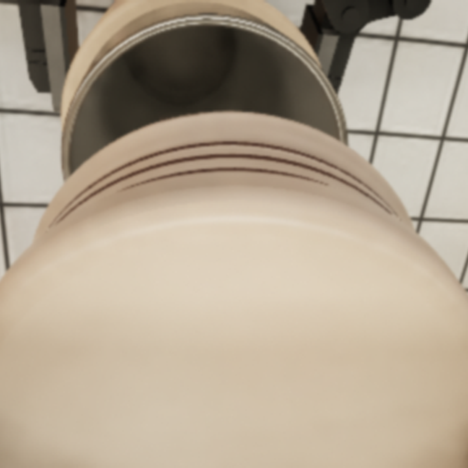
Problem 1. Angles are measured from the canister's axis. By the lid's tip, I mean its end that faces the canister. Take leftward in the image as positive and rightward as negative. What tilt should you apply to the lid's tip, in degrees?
5.9°
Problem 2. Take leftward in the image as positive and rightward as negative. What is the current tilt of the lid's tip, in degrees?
-5.9°
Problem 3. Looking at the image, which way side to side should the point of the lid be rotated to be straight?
Left
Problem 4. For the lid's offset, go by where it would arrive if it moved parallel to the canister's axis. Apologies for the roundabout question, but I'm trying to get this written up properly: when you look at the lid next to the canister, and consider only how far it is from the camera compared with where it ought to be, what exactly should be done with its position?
Move it closer to the camera
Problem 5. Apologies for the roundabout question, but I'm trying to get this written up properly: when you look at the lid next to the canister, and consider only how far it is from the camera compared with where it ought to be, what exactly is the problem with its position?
It's too far from the camera
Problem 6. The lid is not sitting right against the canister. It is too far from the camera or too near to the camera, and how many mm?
Too far from the camera, by 13.9 mm.
